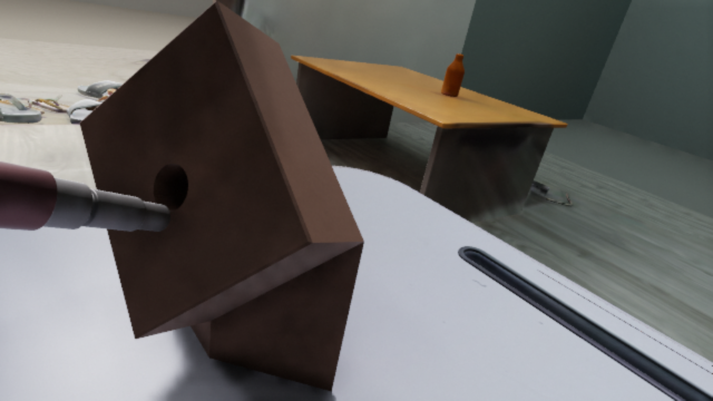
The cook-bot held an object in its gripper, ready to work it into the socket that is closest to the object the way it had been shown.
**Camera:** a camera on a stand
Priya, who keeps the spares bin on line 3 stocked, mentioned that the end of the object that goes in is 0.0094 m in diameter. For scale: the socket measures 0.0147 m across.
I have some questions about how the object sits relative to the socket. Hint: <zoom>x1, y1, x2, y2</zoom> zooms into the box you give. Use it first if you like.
<zoom>40, 120, 240, 320</zoom>
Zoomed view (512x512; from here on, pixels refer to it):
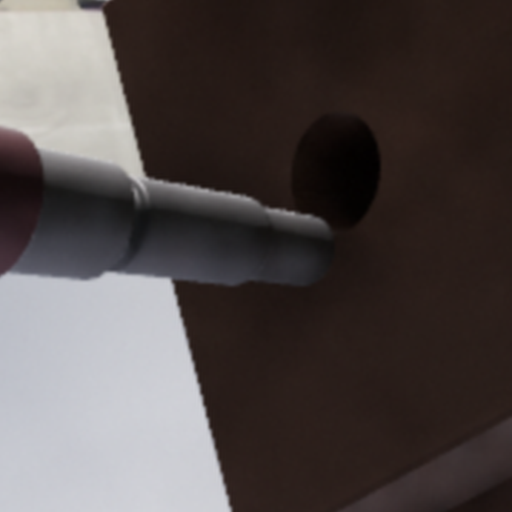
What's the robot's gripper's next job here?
Swing the object's rear end 5° down in the image, pivoting on its leading end. Shift the object 9.4 mm up in the image and 2.0 mm away from the camera. Then guide it straight in.
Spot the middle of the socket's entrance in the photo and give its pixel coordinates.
[334, 172]
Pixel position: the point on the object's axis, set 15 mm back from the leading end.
[192, 234]
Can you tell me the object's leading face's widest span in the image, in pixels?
70
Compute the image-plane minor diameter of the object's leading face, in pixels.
49
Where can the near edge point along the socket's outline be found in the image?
[379, 175]
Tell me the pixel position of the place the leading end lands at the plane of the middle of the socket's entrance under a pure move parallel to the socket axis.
[337, 253]
